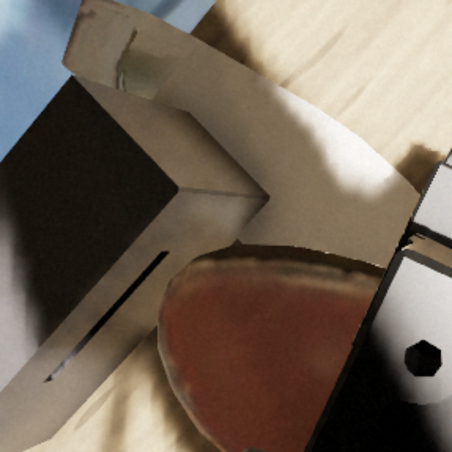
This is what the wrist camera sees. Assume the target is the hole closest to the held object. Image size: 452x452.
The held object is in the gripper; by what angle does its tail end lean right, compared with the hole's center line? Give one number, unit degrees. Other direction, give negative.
+15
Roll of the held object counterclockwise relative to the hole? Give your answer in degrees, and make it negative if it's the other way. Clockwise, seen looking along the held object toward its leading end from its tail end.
+1
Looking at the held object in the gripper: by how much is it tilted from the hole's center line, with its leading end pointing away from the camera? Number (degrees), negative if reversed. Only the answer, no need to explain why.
+8
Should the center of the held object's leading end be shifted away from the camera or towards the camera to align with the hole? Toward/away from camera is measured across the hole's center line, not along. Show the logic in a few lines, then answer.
Leading end at [166, 292], hole at [105, 317]
Gap along the axis ≈ 15.1 mm
Pushed straight in, it lands at [118, 240]
Its miss has a component of 51.5 px towards the camera
Scale that way ≈ 1.43 px/mm
Offset = 51.5 / 1.43 = 36.0 mm
Answer: away
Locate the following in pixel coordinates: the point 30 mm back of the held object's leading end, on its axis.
[289, 364]
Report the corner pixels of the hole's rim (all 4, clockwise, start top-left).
[161, 251], [171, 250], [54, 379], [42, 383]
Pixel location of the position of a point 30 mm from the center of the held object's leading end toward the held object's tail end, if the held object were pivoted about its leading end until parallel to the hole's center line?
[265, 397]
